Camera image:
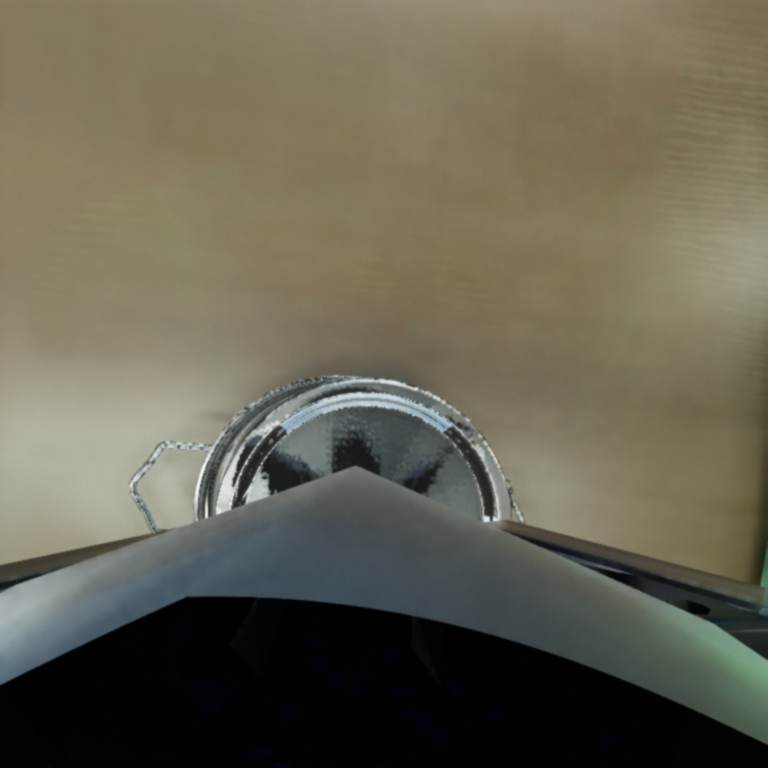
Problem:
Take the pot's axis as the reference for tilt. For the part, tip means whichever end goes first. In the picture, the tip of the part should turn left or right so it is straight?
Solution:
left

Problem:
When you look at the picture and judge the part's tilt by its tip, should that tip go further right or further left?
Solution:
The tip should go further left.

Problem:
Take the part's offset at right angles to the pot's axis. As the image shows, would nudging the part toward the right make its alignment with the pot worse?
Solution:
Yes

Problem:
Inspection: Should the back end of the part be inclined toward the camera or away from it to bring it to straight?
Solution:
The back end should be inclined 4° away from the camera.

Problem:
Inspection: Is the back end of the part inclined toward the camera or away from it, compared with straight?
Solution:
The back end is inclined 4° toward the camera.
